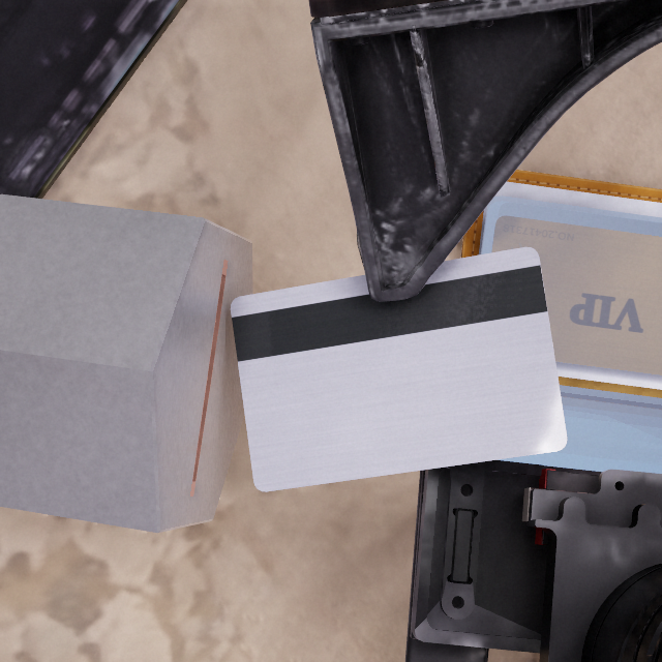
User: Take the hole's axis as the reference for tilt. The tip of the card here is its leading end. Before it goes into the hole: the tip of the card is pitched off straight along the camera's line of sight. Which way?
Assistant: Away from the lens

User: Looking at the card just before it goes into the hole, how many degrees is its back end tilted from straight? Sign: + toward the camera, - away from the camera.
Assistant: +2°

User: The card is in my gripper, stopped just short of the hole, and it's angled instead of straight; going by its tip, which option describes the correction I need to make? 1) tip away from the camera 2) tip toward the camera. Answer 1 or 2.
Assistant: 2

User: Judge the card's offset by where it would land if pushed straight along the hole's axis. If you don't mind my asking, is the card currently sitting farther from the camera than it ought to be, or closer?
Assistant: farther

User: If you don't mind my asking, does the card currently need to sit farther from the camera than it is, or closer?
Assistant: closer

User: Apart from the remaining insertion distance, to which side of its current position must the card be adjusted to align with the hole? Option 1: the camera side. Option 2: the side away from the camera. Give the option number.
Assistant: 1

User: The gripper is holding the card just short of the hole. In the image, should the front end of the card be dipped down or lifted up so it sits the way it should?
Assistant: up

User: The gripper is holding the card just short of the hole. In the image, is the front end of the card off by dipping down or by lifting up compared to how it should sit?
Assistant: down

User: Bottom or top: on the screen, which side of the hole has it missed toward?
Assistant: bottom

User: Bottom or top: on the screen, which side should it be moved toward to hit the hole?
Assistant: top

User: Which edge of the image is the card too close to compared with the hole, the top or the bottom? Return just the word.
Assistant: bottom
